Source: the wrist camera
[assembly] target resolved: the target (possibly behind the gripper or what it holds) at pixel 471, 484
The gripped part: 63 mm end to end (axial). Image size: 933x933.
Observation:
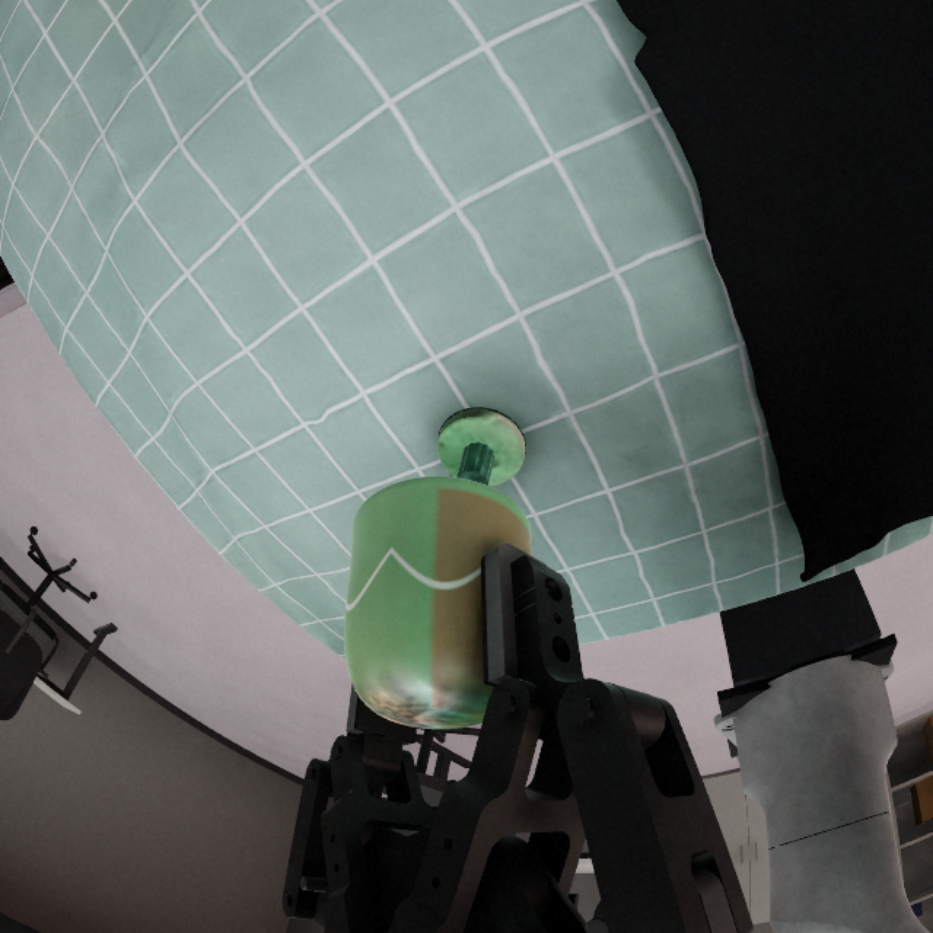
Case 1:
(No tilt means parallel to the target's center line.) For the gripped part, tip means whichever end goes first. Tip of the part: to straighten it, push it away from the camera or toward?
Away

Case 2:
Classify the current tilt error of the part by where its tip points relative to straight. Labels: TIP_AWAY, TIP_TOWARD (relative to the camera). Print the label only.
TIP_TOWARD

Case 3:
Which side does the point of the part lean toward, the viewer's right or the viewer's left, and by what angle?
The viewer's left, 10°

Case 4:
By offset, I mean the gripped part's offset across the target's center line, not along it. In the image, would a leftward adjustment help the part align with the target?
No

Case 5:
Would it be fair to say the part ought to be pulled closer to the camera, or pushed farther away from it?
pushed
